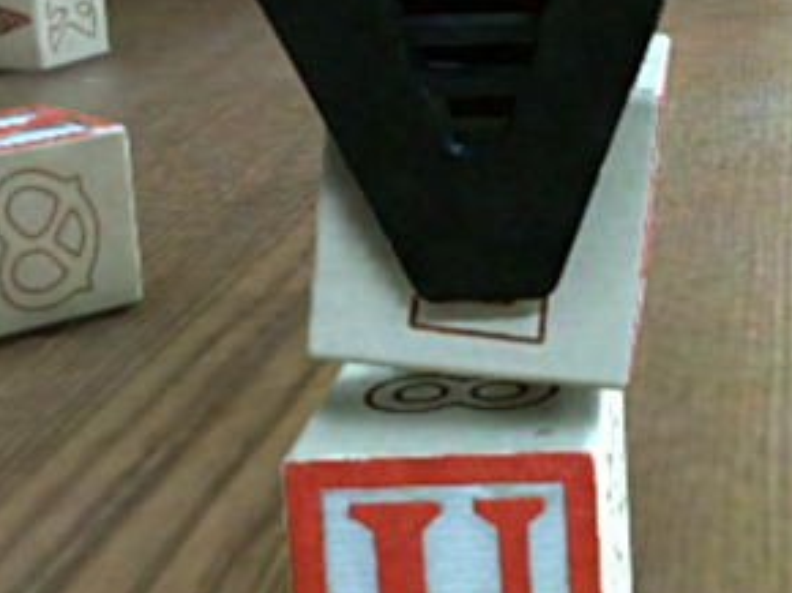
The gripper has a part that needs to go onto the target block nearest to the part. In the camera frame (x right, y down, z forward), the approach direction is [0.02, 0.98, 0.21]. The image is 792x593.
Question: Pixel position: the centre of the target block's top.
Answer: (461, 397)
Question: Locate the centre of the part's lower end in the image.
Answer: (485, 329)
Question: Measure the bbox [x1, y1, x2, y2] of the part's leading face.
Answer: [303, 270, 641, 397]
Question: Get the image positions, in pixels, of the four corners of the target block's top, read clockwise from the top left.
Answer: (342, 353), (619, 344), (597, 448), (277, 458)
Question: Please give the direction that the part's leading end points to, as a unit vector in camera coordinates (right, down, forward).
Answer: [-0.13, 0.97, 0.21]
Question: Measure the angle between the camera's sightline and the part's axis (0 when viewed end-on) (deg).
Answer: 71 degrees
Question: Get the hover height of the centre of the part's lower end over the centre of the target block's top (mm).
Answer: 7.2 mm
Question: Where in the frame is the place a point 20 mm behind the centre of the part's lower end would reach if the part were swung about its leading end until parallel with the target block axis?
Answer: (473, 135)
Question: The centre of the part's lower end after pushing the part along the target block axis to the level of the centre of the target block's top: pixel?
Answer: (489, 397)
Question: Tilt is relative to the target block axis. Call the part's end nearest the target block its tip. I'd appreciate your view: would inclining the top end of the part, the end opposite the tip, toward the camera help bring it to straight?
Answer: No
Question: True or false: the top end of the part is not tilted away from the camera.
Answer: True
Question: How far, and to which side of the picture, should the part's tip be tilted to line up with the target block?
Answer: 8° to the right
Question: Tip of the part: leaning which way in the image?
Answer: Left
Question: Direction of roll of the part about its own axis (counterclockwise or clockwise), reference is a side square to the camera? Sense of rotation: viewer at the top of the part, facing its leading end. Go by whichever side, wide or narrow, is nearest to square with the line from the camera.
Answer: Clockwise
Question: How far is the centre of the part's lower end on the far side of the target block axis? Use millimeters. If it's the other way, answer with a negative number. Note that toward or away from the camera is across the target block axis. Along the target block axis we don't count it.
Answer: -0.7
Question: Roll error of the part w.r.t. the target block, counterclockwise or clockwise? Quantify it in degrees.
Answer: Counterclockwise, 1 degree
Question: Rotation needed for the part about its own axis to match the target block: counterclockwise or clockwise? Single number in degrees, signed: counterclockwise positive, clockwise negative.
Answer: -1
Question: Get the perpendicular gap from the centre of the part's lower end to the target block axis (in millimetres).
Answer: 2.9 mm
